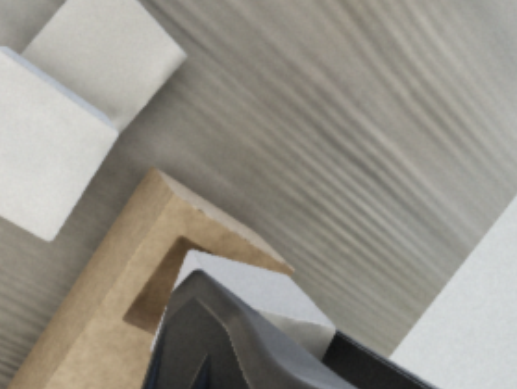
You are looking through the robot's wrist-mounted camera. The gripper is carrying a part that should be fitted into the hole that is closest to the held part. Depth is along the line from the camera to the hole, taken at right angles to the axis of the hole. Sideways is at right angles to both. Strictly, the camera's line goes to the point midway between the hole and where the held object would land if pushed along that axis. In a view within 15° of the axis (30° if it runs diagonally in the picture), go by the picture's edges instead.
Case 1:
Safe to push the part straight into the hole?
Not yet. Roll the part 14.2° clockwise, as seen from its back end. Move the part 5 mm left and 3 mm away from the camera. Then slide it straight in.
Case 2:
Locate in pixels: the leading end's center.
(220,312)
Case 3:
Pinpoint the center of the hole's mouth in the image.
(192,299)
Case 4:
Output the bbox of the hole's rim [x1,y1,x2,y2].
[120, 233, 259, 358]
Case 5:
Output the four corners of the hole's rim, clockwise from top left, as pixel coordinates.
(179,233), (259,280), (203,358), (120,319)
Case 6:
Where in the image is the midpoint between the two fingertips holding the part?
(240,301)
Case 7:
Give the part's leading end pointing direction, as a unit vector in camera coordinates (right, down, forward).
[-0.28, -0.39, 0.87]
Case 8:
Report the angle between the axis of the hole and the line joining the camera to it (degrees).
29.8
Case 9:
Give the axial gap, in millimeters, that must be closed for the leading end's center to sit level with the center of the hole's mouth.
18 mm
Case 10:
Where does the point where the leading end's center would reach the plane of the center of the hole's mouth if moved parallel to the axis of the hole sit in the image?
(202,284)
